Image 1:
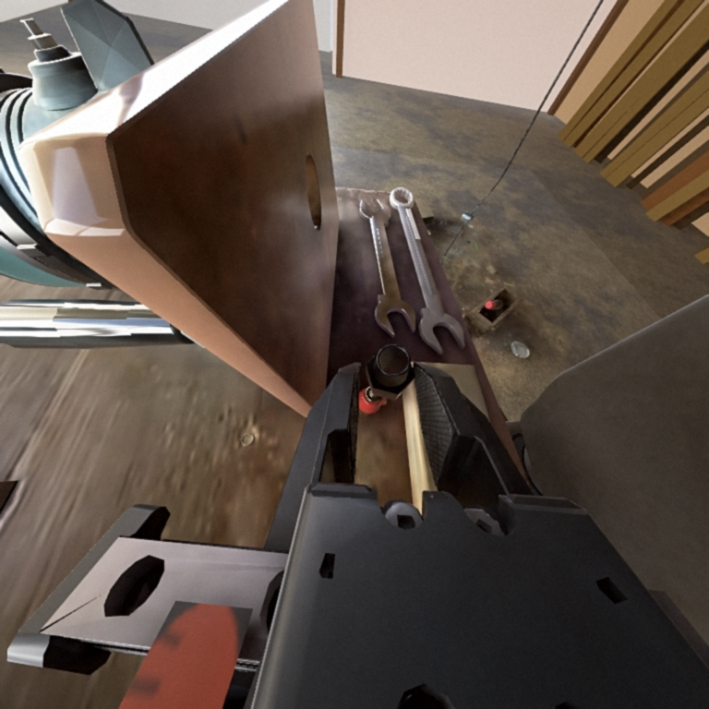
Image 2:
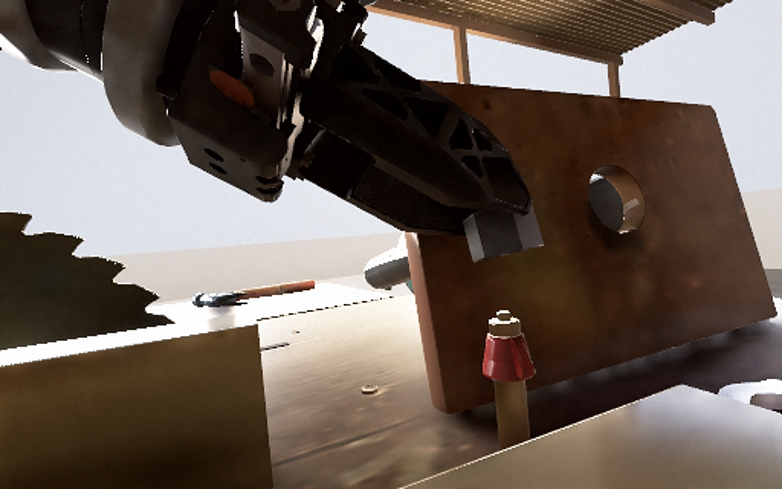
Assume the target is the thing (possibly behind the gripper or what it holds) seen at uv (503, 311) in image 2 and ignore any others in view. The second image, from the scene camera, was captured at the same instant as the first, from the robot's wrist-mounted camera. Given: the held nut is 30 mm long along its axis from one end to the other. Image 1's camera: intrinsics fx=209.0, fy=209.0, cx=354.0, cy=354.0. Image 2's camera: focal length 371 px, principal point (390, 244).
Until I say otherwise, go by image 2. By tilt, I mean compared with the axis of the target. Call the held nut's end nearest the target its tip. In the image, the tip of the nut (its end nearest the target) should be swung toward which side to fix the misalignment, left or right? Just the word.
left

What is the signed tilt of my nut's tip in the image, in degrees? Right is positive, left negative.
10°

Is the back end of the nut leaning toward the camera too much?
No

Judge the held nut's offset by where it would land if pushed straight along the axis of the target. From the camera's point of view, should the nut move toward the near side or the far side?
Toward the far side.

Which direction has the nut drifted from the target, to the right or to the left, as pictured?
It has drifted to the right.
